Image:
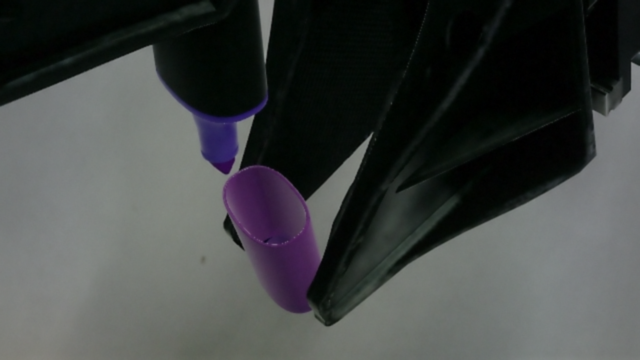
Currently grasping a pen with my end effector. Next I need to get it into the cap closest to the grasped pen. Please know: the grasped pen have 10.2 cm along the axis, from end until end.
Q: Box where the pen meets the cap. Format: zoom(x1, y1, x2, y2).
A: zoom(90, 50, 370, 330)
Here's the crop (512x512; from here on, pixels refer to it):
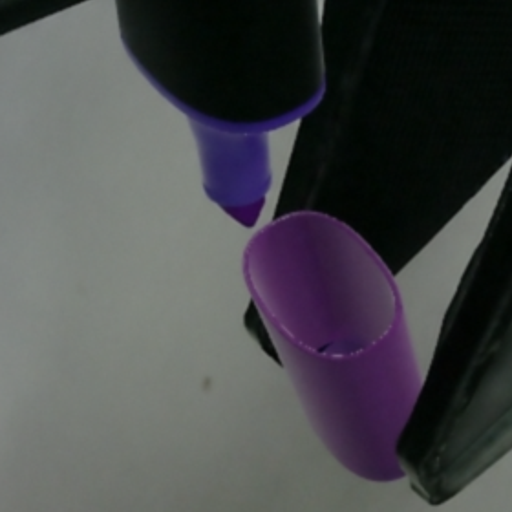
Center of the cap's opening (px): [319, 282]
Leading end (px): [242, 224]
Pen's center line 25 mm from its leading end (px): [221, 61]
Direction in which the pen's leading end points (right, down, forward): [0.02, 0.69, 0.72]
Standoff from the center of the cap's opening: 20 mm
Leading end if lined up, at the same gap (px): [283, 180]
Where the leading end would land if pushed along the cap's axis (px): [282, 324]
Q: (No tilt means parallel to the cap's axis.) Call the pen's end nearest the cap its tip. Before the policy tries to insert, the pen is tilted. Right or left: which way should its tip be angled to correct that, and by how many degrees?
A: Right, 10 degrees
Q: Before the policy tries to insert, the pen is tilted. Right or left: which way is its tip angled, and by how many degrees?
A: Left, 10 degrees
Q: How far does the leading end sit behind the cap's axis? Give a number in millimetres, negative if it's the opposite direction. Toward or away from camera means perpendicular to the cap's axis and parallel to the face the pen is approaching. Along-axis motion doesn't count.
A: -4
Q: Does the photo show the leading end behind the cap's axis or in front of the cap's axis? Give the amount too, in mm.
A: In front, 4 mm
